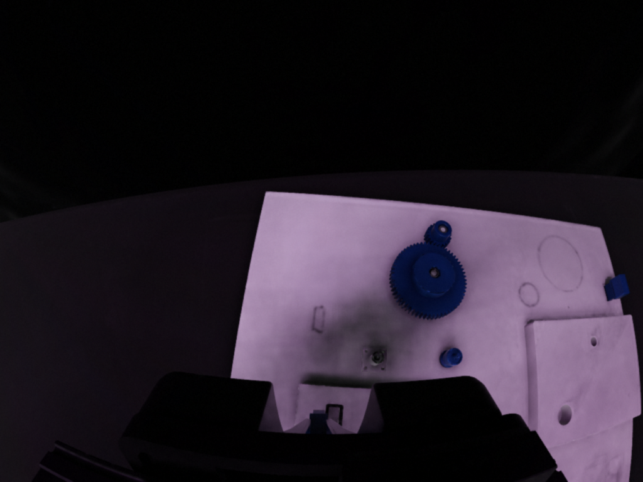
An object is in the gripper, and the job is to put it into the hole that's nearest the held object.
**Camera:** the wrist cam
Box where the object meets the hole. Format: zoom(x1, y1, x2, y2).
zoom(280, 370, 380, 470)
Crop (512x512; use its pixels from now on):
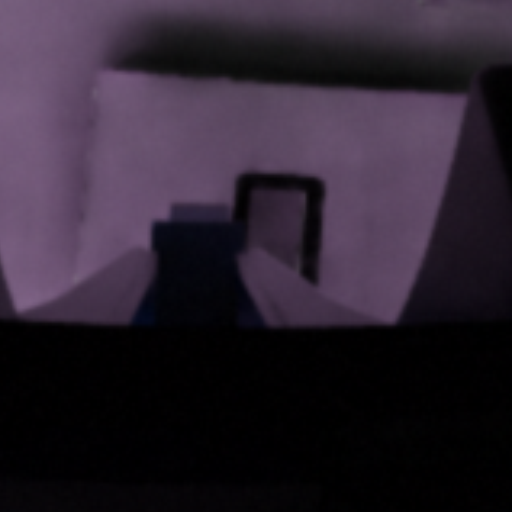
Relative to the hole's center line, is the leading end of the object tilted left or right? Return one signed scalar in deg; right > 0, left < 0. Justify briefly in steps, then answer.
Leading end at x=199, y=282
10 mm back along its center line: x=197, y=312
If it were straight, that would be at x=198, y=291
The difference has a component of 0.8 px left
At about 9.95 px/mm, that's 0.8 / 9.95 = 0.1 mm
Its rear end leans asin(0.1 / 10) = 1° that way, so its leading end points right
Answer: 1
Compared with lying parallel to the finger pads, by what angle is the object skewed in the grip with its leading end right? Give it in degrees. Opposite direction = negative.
1
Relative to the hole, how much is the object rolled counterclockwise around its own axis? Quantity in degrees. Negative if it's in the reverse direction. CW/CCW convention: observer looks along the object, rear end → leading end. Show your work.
Across its leading end, its midline runs from x=169, y=281 to x=228, y=282
Matched to the hole, that would run from x=169, y=279 to x=228, y=284
So it's rolled about 4° counterclockwise
Answer: 4
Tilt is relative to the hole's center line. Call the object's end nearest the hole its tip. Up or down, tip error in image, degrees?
Up 13°
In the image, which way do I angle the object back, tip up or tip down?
Tip down
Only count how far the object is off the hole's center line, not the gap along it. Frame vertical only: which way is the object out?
Toward the top
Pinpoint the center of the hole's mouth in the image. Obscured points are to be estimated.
x=272, y=260
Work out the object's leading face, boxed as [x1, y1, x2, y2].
[169, 203, 229, 357]
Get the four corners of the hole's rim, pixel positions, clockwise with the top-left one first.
x=250, y=187, x=307, y=191, x=295, y=332, x=237, y=328
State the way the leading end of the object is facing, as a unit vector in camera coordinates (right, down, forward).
[0.01, 0.26, 0.97]
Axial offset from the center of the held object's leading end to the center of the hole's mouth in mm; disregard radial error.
Can't tell exactly from nearly end-on: about 26 to 48 mm. A side view would help.
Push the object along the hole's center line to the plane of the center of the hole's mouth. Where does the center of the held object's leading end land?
x=201, y=255
